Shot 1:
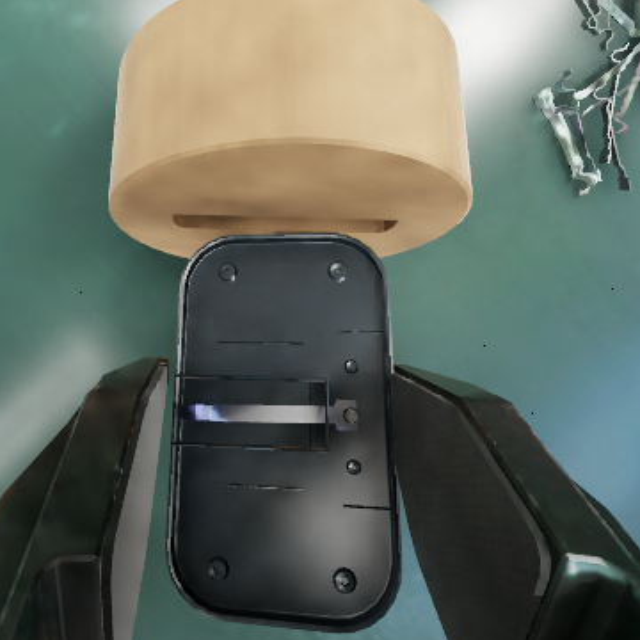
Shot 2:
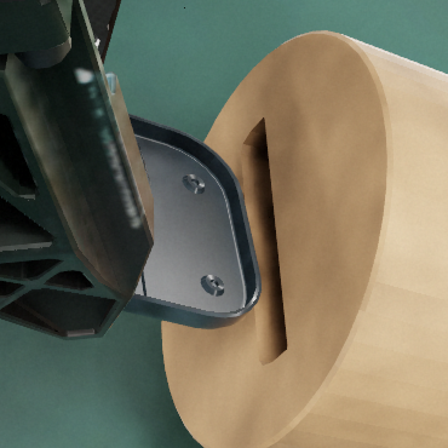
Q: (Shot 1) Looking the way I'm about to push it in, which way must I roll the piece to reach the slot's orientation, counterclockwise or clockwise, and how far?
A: Clockwise, 10°.
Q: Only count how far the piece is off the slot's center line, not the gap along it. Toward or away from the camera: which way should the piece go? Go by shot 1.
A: Toward the camera
